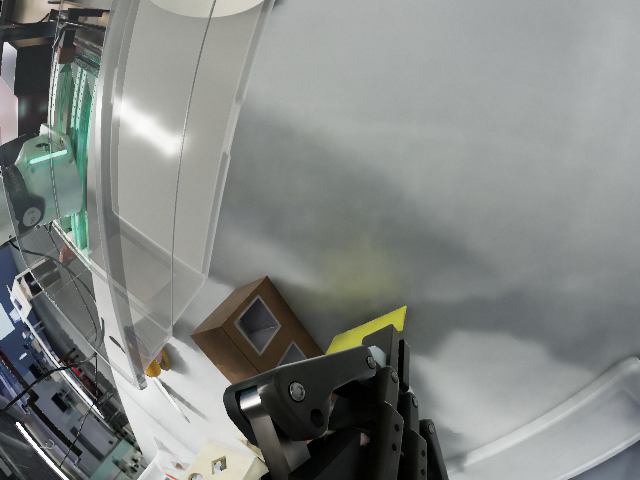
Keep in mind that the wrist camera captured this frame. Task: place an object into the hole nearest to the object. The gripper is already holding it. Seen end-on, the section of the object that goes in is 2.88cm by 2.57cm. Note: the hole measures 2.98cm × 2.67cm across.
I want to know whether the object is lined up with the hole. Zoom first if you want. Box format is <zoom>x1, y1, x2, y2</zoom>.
<zoom>190, 220, 450, 480</zoom>
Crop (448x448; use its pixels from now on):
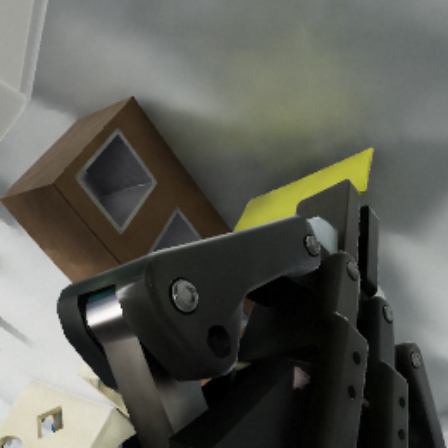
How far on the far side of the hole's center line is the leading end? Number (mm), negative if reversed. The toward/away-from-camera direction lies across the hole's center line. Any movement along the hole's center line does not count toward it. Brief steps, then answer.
Leading end at (255, 242), hole at (180, 256)
Gap along the axis ≈ 33.4 mm
Pushed straight in, it lands at (194, 252)
Its miss has a component of 14.5 px away from the camera
Scale that way ≈ 1.5 px/mm
Offset = 14.5 / 1.5 = 9.7 mm
Answer: 9.7
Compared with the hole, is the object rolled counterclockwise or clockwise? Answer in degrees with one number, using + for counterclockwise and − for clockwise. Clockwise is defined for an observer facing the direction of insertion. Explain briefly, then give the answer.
Across its leading end, its midline runs from (238, 219) to (271, 263)
Matched to the hole, that would run from (237, 221) to (272, 260)
So it's rolled about 6° clockwise
Answer: -6
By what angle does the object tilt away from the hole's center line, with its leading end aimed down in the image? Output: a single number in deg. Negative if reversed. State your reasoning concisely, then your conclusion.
Leading end at (255, 242)
50 mm back along its center line: (363, 203)
If it were straight, that would be at (367, 218)
The difference has a component of 15.0 px up in the image
At about 2.67 px/mm, that's 15.0 / 2.67 = 5.6 mm
Its rear end leans asin(5.6 / 50) = 6° that way, so its leading end points down in the image
Answer: 6
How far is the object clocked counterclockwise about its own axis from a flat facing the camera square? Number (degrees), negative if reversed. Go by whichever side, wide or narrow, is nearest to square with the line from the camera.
31
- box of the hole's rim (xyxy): [147, 212, 209, 300]
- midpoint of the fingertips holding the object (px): (338, 209)
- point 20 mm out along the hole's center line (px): (216, 250)
